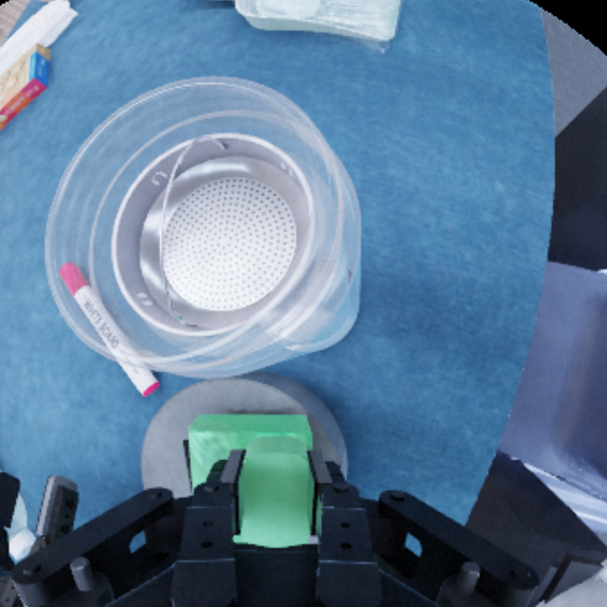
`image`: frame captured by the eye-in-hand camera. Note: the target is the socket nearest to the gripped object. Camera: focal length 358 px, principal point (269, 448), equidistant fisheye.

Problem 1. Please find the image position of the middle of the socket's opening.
(233, 488)

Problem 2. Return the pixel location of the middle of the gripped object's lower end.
(252, 468)

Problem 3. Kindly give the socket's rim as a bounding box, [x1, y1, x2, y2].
[182, 437, 283, 535]

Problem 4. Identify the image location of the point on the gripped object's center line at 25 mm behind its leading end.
(249, 486)

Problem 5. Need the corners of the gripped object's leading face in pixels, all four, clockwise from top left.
(198, 413), (306, 414), (302, 517), (205, 516)

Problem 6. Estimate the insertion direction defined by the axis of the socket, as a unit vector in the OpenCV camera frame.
[0.24, -0.30, 0.92]

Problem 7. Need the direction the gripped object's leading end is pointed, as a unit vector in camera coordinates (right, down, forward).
[0.02, -0.31, 0.95]

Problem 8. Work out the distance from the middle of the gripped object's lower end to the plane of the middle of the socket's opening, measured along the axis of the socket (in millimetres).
12.0

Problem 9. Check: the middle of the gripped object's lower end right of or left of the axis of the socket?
right

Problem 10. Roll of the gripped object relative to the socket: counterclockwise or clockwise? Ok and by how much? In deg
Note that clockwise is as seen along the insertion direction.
6 degrees clockwise

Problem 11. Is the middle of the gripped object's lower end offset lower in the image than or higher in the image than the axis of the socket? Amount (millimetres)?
19.7 mm higher
